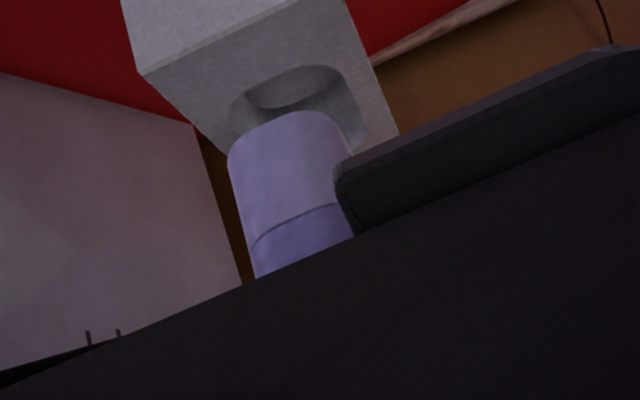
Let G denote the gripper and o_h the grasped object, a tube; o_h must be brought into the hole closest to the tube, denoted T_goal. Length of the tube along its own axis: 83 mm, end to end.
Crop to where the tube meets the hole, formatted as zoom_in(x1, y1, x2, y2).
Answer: zoom_in(130, 20, 420, 310)
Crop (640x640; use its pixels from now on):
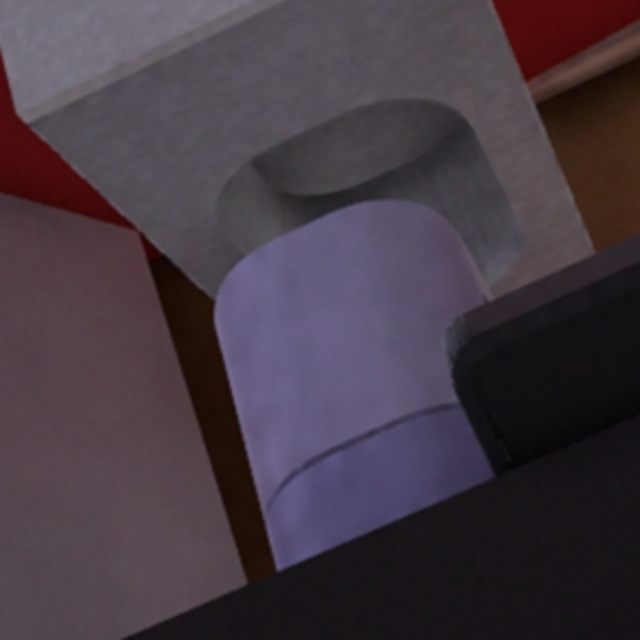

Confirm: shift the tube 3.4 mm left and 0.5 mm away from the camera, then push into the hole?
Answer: Not yet. That move goes the wrong way. Swing the tube's back end 10° away from the camera, pivoting on its leading end. Move the tube 3.4 mm right and 0.5 mm away from the camera. Then push it straight in.
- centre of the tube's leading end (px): [381, 341]
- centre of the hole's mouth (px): [383, 232]
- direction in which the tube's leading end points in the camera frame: [-0.27, -0.78, 0.56]
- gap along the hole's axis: 10.5 mm
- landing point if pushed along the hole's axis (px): [346, 241]
